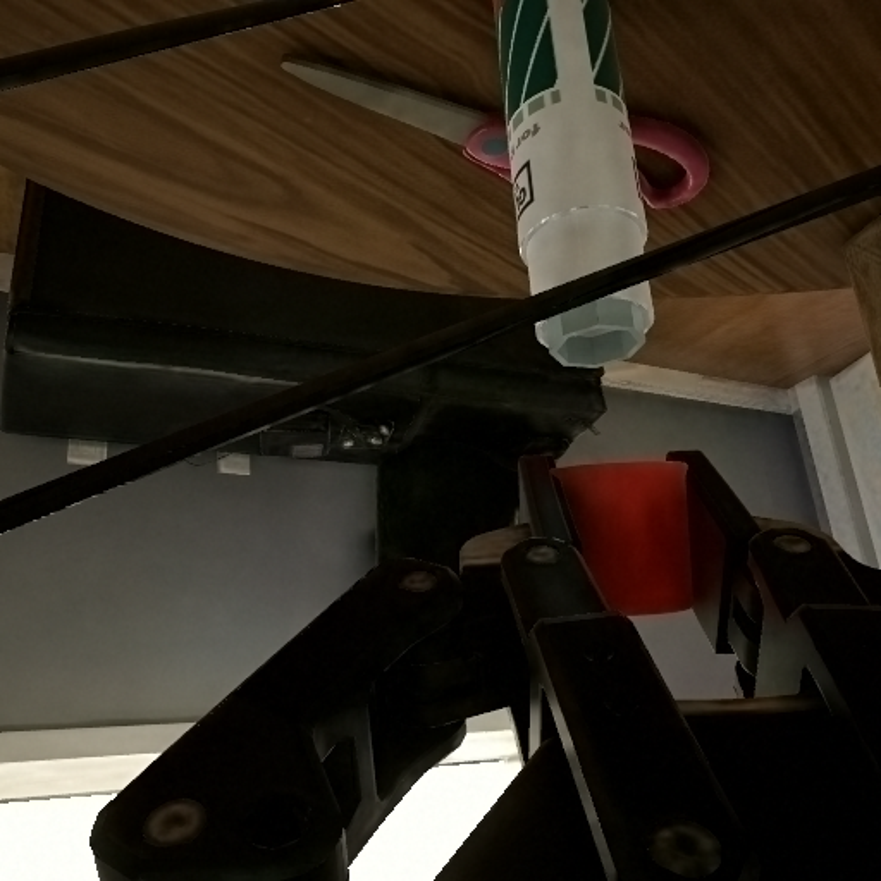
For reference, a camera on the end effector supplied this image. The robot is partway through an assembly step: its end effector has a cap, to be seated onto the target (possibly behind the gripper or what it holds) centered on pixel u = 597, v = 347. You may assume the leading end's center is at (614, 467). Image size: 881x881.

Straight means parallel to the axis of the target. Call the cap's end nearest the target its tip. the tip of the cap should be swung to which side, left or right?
left

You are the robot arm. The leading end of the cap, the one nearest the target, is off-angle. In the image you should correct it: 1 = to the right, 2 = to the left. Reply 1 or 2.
2

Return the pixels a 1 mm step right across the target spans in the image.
5.2

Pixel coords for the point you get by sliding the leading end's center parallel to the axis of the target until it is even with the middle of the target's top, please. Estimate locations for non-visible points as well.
(598, 350)

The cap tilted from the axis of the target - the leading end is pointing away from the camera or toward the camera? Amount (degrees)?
14.2° toward

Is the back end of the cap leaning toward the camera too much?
No

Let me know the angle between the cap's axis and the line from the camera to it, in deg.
86.0

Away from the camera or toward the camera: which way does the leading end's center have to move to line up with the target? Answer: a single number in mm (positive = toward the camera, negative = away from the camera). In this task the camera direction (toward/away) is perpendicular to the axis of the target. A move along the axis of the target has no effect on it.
1.7

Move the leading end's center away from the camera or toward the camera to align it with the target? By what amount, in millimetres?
1.7 mm toward

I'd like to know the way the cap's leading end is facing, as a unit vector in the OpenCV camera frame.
[-0.04, -0.99, 0.11]
